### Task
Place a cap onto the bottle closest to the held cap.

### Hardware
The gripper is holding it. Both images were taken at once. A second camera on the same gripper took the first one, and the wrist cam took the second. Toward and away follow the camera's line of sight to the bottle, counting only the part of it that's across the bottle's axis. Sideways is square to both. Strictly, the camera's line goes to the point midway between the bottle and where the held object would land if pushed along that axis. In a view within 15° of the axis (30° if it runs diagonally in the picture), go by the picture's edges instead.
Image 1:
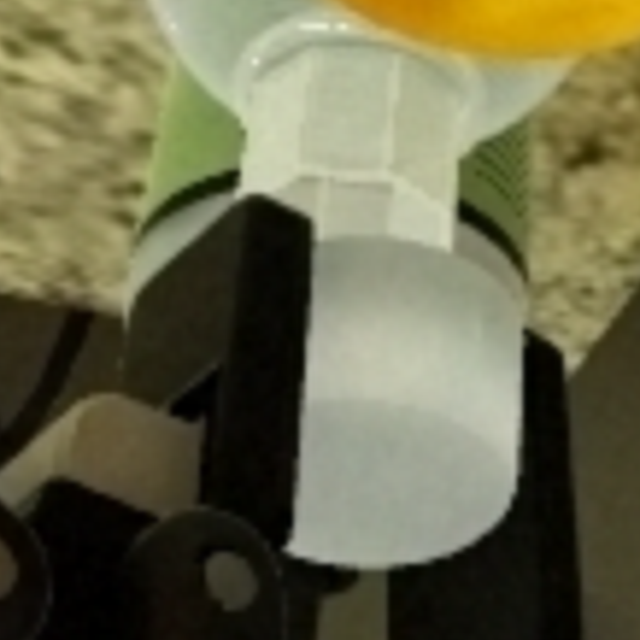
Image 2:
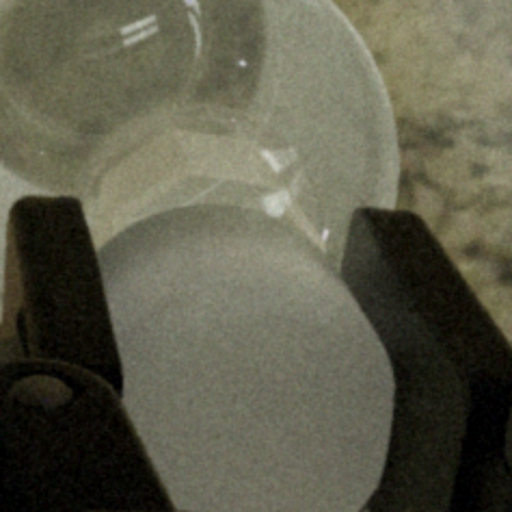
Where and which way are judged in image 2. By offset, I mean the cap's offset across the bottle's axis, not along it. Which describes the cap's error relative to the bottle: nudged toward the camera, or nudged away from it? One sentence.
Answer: It's nudged away from the camera.
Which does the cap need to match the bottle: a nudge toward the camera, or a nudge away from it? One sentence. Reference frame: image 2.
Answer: It needs a nudge toward the camera.
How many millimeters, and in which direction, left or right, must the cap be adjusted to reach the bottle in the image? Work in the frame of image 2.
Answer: 4 mm, right
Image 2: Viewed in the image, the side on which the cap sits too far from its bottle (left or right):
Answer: Left
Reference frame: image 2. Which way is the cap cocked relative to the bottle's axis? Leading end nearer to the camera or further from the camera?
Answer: Nearer
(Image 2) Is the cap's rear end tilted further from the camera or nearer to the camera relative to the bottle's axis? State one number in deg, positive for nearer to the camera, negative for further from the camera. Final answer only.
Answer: -5
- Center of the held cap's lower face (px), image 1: [376, 329]
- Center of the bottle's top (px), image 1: [346, 232]
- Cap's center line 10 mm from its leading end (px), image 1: [368, 413]
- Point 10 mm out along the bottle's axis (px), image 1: [337, 313]
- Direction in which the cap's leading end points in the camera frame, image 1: [-0.02, -0.74, 0.68]
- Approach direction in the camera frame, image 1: [0.00, -0.79, 0.61]
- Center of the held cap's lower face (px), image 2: [203, 343]
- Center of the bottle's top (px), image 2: [212, 270]
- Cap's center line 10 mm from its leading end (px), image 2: [222, 387]
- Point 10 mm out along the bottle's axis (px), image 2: [226, 299]
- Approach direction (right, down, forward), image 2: [0.06, -0.23, 0.97]
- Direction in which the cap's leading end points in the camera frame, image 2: [0.02, -0.30, 0.96]
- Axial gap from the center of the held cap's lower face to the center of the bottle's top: 13 mm
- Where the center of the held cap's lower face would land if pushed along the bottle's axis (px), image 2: [187, 304]
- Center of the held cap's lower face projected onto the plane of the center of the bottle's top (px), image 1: [386, 226]
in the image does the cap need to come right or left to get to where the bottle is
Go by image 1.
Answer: left
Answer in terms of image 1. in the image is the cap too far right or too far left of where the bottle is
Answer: too far right
